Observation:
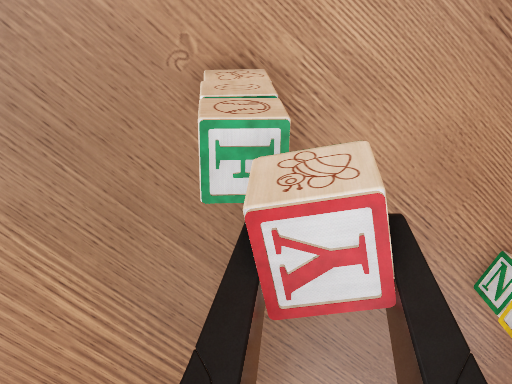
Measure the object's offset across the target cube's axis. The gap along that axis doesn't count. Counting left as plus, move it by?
16.9 mm

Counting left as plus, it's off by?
-16.9 mm

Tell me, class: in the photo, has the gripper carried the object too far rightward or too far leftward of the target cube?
It has carried it too far rightward.

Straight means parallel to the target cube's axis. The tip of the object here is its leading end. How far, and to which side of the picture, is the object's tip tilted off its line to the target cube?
10° to the right

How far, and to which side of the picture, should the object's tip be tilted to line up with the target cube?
10° to the left

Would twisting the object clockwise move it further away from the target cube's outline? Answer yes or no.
No
